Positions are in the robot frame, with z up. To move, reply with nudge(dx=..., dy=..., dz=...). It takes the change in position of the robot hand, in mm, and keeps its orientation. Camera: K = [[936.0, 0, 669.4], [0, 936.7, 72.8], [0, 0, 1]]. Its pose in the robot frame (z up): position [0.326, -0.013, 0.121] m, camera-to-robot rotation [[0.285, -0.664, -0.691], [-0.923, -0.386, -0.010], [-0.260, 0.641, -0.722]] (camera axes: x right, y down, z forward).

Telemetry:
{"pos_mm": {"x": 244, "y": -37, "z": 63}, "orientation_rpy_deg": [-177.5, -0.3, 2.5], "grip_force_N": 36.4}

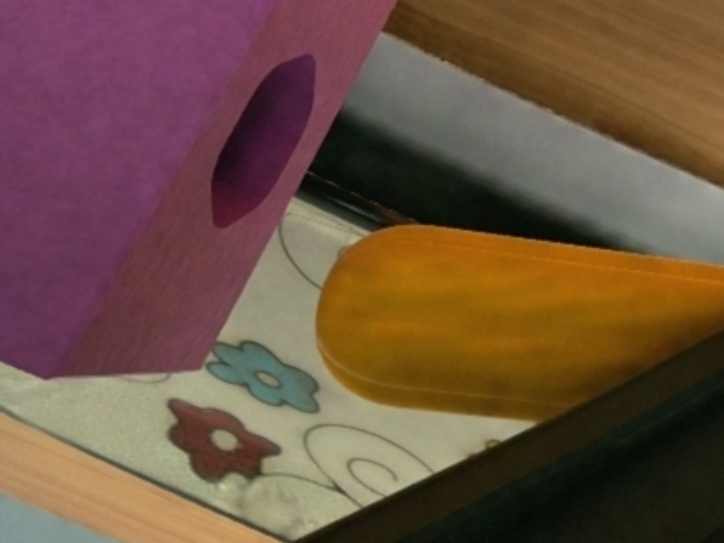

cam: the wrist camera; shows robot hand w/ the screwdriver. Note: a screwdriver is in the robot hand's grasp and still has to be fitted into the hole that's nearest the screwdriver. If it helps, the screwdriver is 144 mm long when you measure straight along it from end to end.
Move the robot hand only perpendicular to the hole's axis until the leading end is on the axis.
nudge(dx=4, dy=0, dz=-11)
